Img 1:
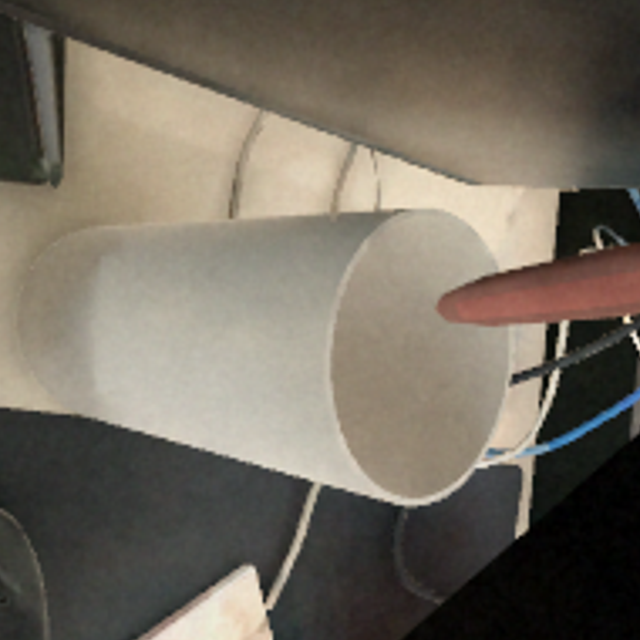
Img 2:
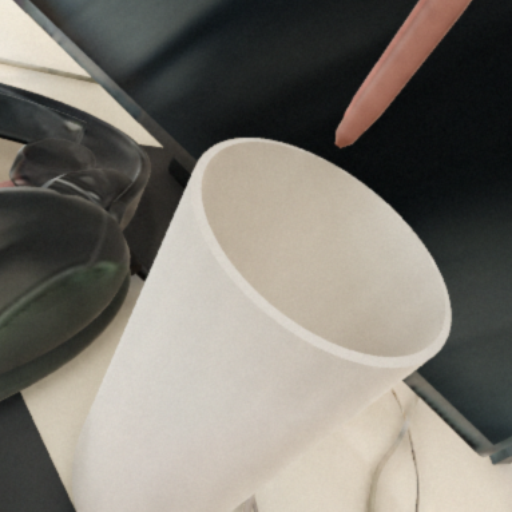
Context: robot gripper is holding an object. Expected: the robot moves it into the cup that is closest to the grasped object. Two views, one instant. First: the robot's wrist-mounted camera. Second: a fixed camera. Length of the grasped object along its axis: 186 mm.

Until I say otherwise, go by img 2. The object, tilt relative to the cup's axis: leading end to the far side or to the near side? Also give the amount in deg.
near side, 9 degrees
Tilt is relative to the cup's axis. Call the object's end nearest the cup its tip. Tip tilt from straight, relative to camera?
9° toward the camera.
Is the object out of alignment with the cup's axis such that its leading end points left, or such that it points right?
left
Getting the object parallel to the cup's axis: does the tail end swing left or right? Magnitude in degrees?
left, 2 degrees
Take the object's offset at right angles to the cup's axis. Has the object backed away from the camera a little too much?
Yes
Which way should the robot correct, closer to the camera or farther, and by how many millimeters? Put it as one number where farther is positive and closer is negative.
-14.9 mm
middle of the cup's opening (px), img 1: (431, 358)
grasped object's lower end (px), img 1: (437, 308)
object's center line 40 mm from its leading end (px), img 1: (594, 285)
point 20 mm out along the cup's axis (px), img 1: (496, 364)
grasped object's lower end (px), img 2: (337, 145)
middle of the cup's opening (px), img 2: (337, 222)
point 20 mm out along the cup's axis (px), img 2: (381, 163)
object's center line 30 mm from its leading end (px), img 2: (403, 56)
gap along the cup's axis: 12.9 mm
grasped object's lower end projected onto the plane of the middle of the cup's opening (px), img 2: (315, 179)
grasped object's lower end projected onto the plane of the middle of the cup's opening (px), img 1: (395, 306)
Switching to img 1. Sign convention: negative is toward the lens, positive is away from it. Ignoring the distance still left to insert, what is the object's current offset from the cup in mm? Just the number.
-15.1
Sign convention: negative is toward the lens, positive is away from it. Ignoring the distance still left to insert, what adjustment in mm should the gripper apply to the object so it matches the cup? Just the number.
15.1
